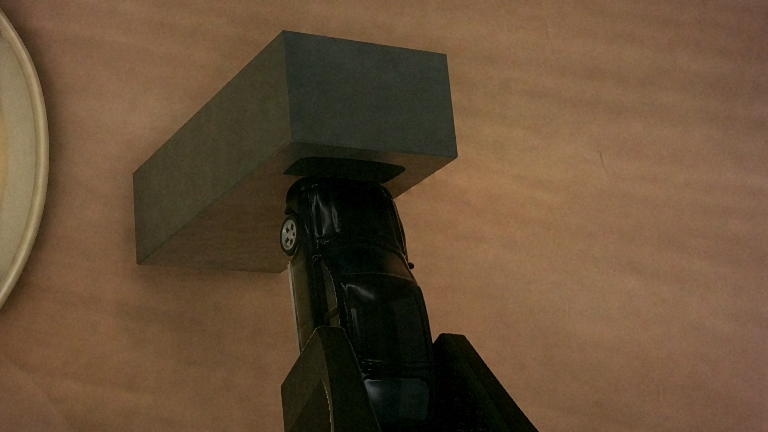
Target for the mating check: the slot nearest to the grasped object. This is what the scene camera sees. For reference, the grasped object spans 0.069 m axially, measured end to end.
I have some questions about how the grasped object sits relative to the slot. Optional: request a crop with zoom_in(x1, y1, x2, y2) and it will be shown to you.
zoom_in(220, 110, 540, 430)
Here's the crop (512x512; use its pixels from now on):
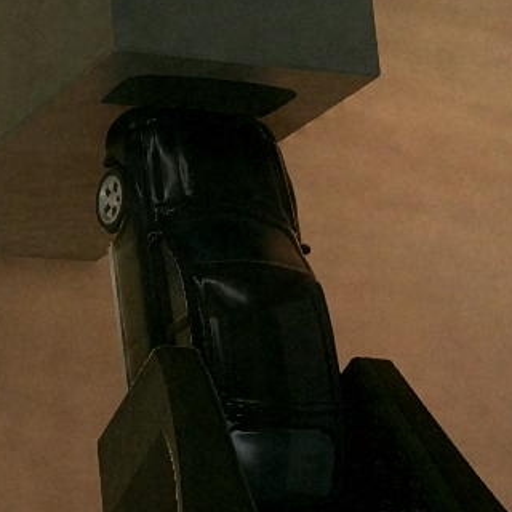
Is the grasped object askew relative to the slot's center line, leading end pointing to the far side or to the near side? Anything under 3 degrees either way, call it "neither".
far side
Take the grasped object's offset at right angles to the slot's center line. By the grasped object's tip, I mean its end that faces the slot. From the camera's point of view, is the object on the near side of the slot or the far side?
The far side.
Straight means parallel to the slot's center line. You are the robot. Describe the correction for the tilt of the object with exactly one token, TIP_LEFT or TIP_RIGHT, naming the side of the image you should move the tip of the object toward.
TIP_RIGHT
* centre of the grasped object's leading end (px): (187, 112)
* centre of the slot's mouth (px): (202, 95)
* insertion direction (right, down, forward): [-0.09, -0.95, 0.31]
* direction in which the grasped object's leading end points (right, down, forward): [-0.13, -0.91, 0.38]
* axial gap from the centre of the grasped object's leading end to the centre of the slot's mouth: 0.8 mm
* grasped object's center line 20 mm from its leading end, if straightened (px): (199, 240)
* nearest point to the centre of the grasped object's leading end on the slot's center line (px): (203, 100)
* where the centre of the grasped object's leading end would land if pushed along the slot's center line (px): (187, 107)
